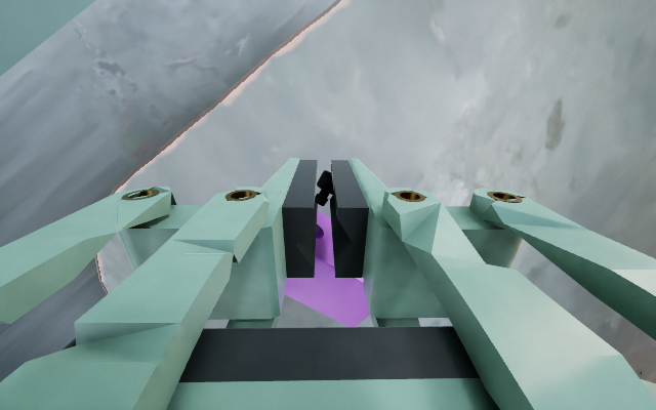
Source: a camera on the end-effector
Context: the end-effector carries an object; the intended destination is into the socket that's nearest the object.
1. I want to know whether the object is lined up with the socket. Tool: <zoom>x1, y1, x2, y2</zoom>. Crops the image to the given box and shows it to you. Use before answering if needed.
<zoom>260, 150, 370, 260</zoom>
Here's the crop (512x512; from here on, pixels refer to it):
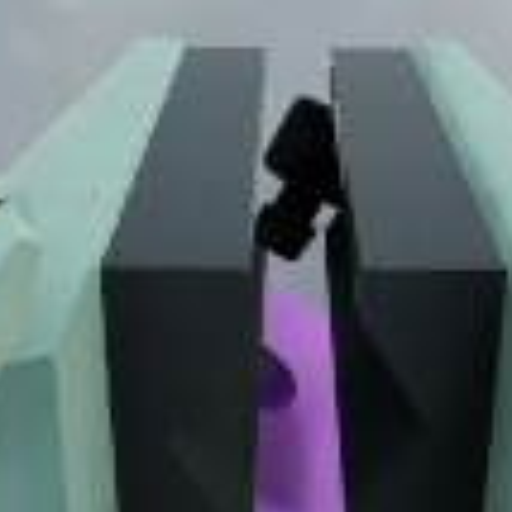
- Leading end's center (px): (272, 251)
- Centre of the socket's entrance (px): (250, 370)
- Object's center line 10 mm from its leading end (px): (323, 157)
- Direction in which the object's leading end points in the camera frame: [-0.48, 0.87, 0.08]
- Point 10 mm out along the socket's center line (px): (300, 298)
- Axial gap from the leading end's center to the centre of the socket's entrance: 0.013 m
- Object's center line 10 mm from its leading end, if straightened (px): (326, 169)
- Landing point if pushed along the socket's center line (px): (209, 343)

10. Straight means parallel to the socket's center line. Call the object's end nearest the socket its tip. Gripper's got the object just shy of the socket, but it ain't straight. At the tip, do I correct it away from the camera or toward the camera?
Away

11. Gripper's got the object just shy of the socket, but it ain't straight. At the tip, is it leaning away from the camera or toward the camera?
Toward

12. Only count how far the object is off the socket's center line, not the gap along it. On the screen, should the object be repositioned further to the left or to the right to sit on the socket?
It should be repositioned further to the right.

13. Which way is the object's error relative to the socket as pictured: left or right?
Left
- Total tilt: 24°
